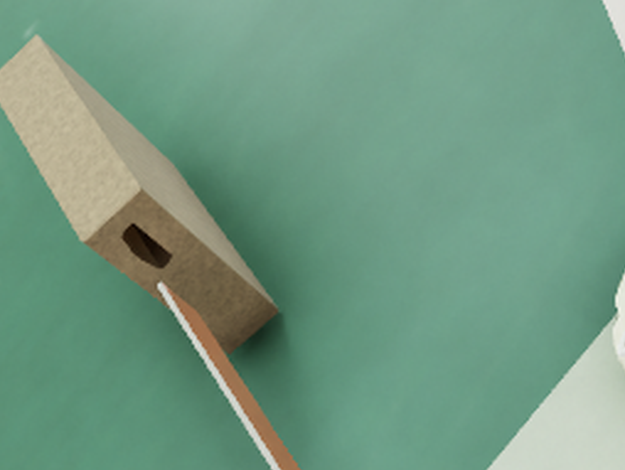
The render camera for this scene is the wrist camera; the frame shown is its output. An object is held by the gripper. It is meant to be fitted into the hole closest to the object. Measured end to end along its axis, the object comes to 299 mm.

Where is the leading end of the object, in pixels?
(177, 298)
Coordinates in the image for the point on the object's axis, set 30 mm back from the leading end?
(248, 417)
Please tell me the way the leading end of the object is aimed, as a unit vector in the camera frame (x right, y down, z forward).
[-0.41, -0.62, 0.67]
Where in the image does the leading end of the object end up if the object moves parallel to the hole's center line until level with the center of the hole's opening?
(137, 237)
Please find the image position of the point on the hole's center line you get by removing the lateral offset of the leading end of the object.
(184, 309)
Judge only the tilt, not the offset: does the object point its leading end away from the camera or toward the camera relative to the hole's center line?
away
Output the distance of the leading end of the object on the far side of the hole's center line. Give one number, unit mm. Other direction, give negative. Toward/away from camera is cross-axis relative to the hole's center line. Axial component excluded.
-3.1
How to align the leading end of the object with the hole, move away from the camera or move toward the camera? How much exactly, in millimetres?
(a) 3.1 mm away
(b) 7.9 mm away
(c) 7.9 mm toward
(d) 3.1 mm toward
a
